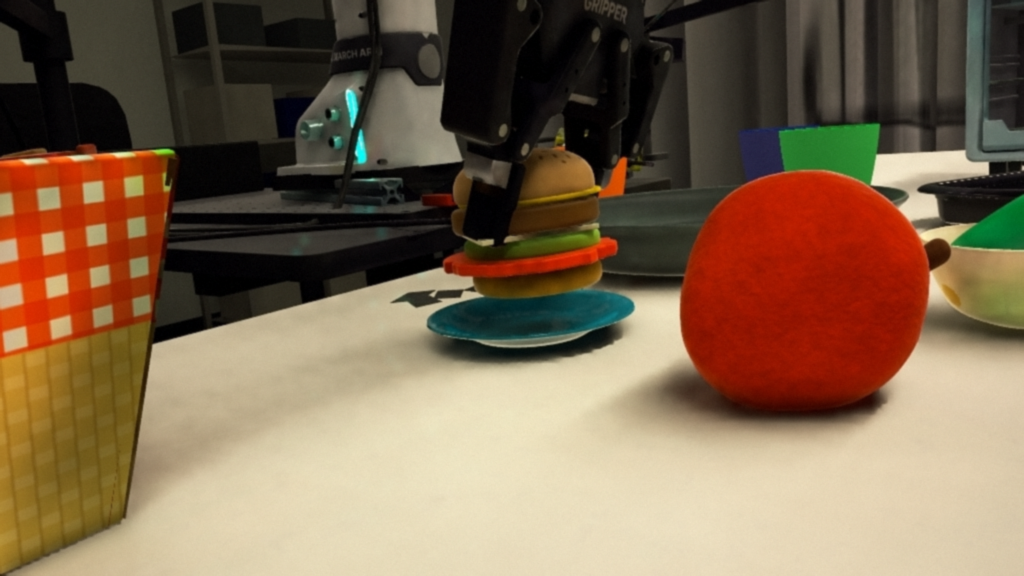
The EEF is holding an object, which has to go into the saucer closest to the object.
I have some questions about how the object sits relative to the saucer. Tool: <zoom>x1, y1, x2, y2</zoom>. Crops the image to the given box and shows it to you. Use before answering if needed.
<zoom>300, 60, 690, 450</zoom>
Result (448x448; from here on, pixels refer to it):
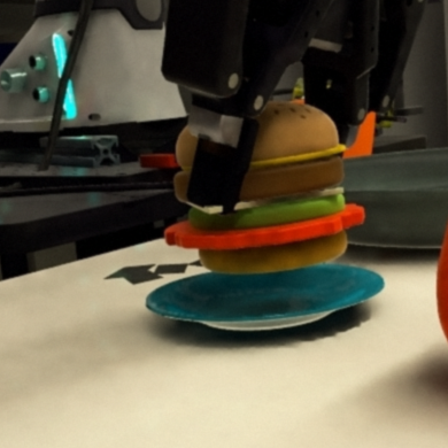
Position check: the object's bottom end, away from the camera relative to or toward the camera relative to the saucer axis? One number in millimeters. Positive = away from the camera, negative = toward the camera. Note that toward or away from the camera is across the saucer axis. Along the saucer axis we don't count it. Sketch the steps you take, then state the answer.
Lower end at (273,261), saucer at (264,288)
Gap along the axis ≈ 10.9 mm
Pushed straight in, it lands at (275,286)
Its miss has a component of 0.9 px away from the camera
Scale that way ≈ 0.52 px/mm
Offset = 0.9 / 0.52 = 1.7 mm
So: 1.7
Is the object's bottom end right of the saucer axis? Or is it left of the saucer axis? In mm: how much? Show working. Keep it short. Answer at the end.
Lower end at (273,261), saucer at (264,288)
Gap along the axis ≈ 10.9 mm
Pushed straight in, it lands at (275,286)
Its miss has a component of 11.6 px right
Scale that way ≈ 2.39 px/mm
Offset = 11.6 / 2.39 = 4.9 mm
So: right, 4.9 mm
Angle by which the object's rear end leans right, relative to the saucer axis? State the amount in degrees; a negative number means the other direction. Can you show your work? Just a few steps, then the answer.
Lower end at (273,261)
50 mm back along its center line: (261,140)
If it were straight, that would be at (264,140)
The difference has a component of 2.6 px left
At about 2.46 px/mm, that's 2.6 / 2.46 = 1.1 mm
Its rear end leans asin(1.1 / 50) = 1° that way, so its lower end points right
So: -1
